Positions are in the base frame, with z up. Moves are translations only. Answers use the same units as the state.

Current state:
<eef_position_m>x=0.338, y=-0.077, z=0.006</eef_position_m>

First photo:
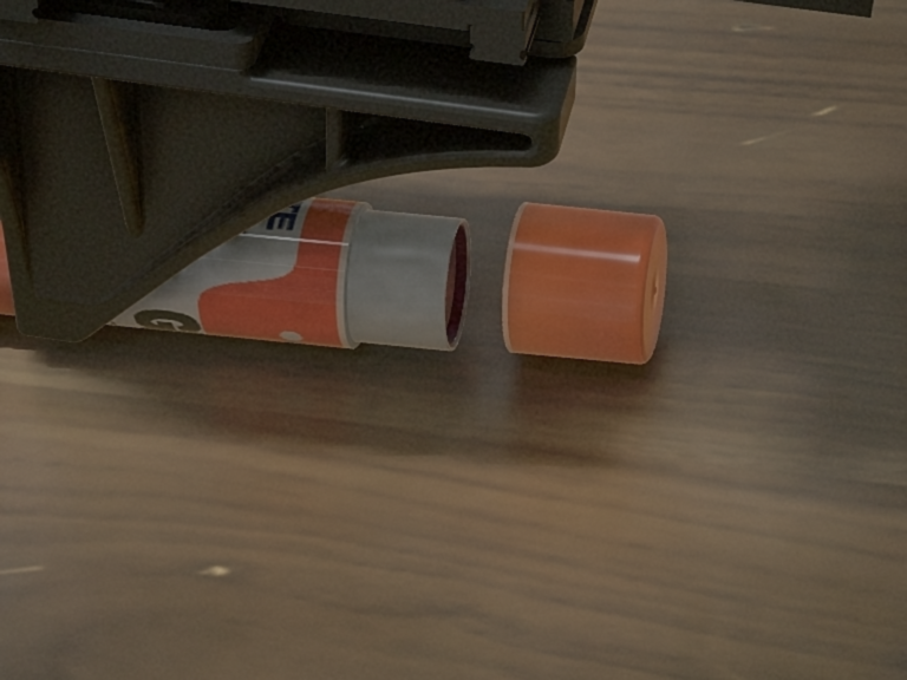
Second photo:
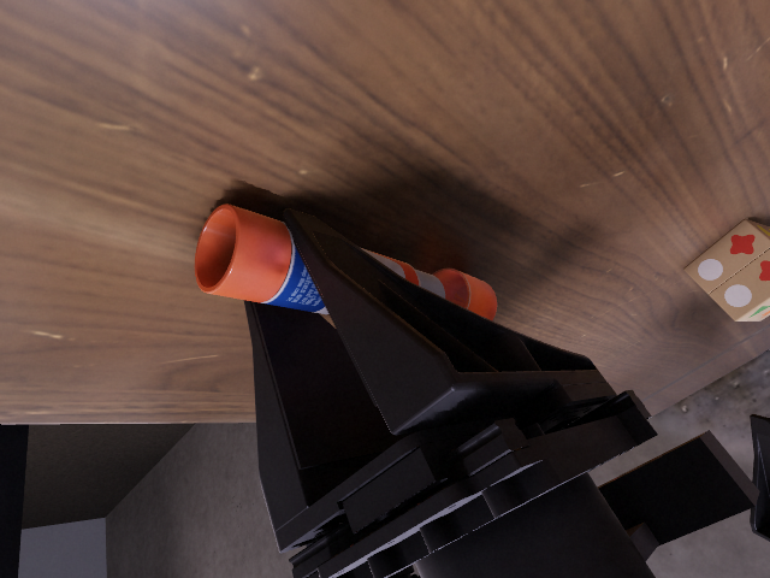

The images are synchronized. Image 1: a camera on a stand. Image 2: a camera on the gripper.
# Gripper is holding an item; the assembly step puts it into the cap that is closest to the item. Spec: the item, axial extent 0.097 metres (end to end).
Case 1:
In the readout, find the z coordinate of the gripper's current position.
0.006

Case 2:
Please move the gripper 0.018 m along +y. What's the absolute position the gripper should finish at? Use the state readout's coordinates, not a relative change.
x=0.338, y=-0.059, z=0.006
